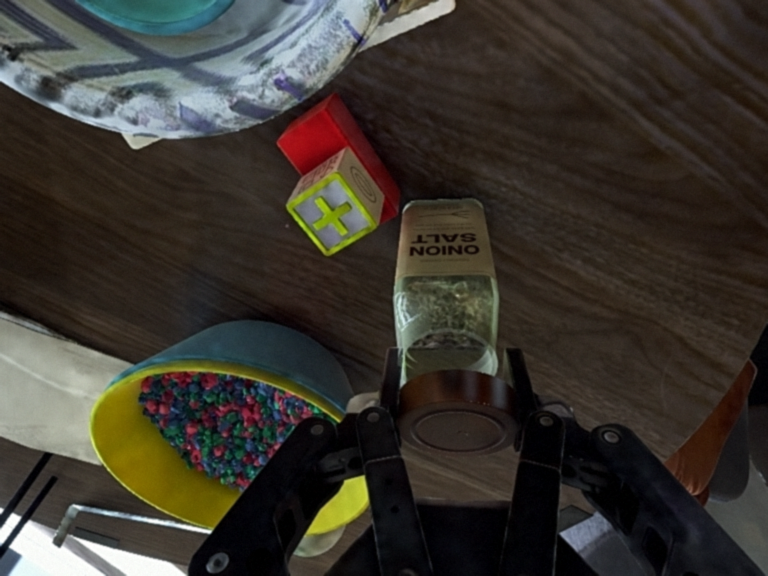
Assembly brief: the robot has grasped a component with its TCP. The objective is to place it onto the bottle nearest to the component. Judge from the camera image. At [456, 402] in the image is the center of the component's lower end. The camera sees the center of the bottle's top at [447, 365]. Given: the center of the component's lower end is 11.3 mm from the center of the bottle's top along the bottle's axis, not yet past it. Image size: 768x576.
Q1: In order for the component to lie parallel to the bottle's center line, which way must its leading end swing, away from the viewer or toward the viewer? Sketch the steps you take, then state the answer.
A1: If it were straight, the component would be seen about 50° from end-on
It's seen about 61° from end-on
Its rear end leans 61 - 50 = 11° away from the viewer, so its leading end points toward the viewer
So: Away
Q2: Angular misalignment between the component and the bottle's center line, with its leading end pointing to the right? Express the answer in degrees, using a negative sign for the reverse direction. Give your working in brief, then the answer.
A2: Leading end at [456, 402]
10 mm back along its center line: [457, 426]
If it were straight, that would be at [457, 423]
The difference has a component of 0.4 px to the left
At about 2.8 px/mm, that's 0.4 / 2.8 = 0.1 mm
Its rear end leans asin(0.1 / 10) = 1° that way, so its leading end points to the right
So: 1
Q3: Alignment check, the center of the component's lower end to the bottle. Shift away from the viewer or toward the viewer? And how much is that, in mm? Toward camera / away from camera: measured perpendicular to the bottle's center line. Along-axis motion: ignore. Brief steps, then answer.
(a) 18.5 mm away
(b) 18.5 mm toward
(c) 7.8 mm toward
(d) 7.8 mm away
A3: Leading end at [456, 402], bottle at [447, 365]
Gap along the axis ≈ 11.3 mm
Pushed straight on, it lands at [455, 379]
Its miss has a component of 13.9 px away from the viewer
Scale that way ≈ 1.78 px/mm
Offset = 13.9 / 1.78 = 7.8 mm
So: c
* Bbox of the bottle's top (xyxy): [397, 328, 497, 398]
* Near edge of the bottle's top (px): [445, 327]
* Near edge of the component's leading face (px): [455, 368]
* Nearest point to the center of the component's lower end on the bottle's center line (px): [447, 388]
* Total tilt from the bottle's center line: 11°
